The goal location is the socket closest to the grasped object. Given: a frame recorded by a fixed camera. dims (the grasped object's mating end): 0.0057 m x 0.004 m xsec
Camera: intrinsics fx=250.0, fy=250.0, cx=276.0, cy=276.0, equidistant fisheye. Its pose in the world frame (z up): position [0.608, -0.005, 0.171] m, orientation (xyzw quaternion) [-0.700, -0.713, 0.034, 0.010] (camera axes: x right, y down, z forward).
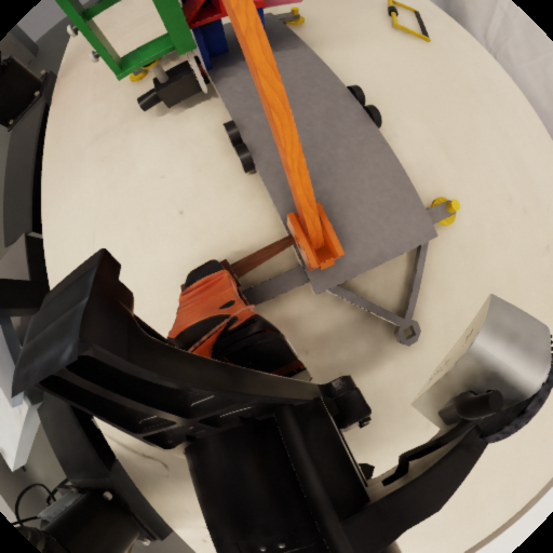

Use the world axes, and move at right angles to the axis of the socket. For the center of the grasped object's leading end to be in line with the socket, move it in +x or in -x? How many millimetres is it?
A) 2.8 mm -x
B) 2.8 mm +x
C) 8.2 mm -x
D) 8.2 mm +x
B
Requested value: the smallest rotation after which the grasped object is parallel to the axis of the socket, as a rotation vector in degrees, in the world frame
[4, 2, -5]
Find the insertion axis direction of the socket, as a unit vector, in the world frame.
[-0.43, 0.90, 0.02]
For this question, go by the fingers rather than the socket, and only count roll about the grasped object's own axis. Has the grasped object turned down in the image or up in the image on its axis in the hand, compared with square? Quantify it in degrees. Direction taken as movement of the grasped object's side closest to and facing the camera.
Can't tell exactly from this view: probably between 24° up and 28° down. I'd look again from closer, or from another side.
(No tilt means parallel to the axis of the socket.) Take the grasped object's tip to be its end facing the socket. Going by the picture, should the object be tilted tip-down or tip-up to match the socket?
tip-down
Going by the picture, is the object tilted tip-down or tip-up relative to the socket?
tip-up
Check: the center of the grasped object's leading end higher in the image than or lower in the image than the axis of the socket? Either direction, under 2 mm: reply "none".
higher
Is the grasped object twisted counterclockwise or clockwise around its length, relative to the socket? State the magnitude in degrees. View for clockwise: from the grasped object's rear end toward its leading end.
Hard to tell from this view: probably between 25° clockwise and 27° counterclockwise. I'd look again from closer, or from another side.
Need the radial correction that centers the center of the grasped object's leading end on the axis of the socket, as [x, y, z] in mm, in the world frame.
[2.8, 1.3, 2.6]
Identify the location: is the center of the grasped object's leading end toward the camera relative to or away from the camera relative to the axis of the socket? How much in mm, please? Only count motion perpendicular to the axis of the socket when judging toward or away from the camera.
Hard to tell from this view: probably between 16.0 mm toward and 7.0 mm away. A closer look or another angle would help.
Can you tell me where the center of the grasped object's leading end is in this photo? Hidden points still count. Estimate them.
(293, 238)
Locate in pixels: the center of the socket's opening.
(297, 241)
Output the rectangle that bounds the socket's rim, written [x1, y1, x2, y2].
[294, 233, 301, 249]
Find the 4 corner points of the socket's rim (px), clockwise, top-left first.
(294, 233), (297, 238), (301, 249), (298, 244)
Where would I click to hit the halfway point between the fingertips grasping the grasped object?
(214, 280)
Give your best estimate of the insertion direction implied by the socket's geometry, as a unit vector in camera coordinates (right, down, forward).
[0.91, -0.42, -0.02]
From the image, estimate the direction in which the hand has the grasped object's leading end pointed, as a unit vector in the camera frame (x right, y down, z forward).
[0.87, -0.49, 0.06]
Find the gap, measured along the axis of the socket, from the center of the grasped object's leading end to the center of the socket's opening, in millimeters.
1.2 mm
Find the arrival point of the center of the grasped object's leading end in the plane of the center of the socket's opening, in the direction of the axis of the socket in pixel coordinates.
(295, 237)
